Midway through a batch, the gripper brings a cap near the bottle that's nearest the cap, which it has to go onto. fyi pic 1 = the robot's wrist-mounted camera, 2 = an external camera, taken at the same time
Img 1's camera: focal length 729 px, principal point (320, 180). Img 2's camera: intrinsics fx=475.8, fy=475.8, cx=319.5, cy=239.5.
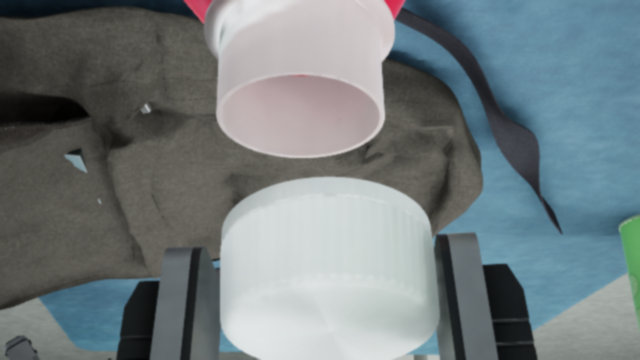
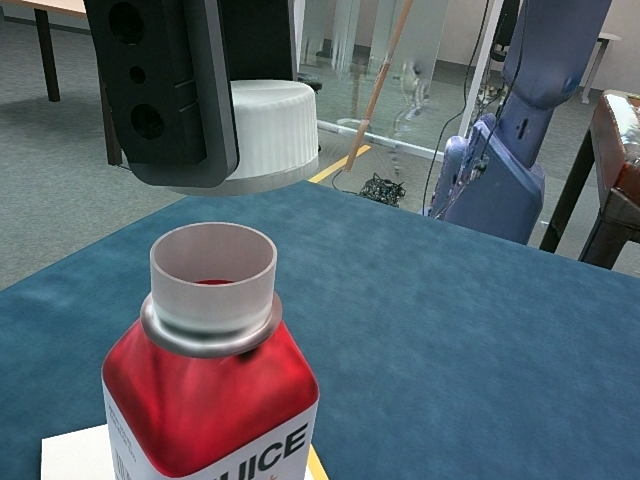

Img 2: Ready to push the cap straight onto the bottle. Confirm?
No. Tilt the cap's back end 9° right and 5° towards the camera, pivoting on its leading end. Move the cap 6.0 mm left and 2.5 mm towards the camera. Then guide it straight on.
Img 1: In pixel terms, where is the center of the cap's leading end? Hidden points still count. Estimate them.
(326, 236)
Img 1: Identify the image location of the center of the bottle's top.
(301, 120)
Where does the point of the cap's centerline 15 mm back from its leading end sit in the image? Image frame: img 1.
(328, 307)
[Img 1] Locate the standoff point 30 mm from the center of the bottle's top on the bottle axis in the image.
(301, 260)
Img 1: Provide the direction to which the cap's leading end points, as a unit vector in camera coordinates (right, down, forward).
[-0.02, -0.82, 0.58]
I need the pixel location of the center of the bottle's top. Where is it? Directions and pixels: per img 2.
(215, 250)
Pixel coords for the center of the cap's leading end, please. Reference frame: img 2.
(240, 168)
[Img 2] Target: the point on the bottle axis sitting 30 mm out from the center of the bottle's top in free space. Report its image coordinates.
(216, 148)
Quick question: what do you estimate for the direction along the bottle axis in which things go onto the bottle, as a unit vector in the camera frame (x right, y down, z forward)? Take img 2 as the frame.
[-0.12, 0.86, 0.50]
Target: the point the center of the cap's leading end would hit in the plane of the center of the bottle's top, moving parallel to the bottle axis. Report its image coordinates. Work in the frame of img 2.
(237, 246)
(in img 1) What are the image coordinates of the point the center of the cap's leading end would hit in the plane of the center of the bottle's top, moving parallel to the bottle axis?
(324, 130)
